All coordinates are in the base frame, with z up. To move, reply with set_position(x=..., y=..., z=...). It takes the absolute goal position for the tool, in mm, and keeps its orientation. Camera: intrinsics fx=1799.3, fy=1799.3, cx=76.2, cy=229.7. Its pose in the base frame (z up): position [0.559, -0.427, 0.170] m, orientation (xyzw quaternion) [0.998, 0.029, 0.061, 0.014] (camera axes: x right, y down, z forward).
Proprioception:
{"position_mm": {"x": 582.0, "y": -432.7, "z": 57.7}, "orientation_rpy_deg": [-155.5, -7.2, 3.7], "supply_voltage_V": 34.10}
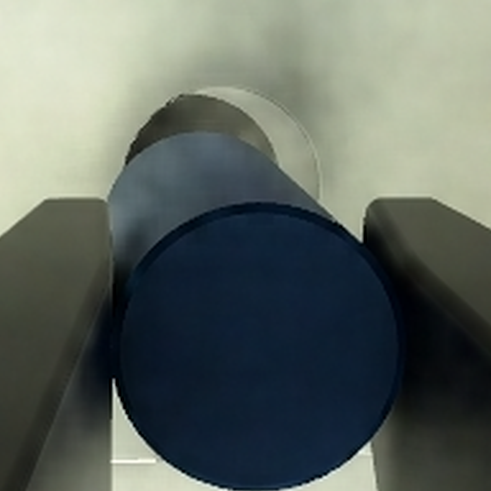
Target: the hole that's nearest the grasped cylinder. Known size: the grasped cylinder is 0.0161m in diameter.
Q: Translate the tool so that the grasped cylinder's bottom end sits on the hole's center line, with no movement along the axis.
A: set_position(x=584.8, y=-429.0, z=57.7)
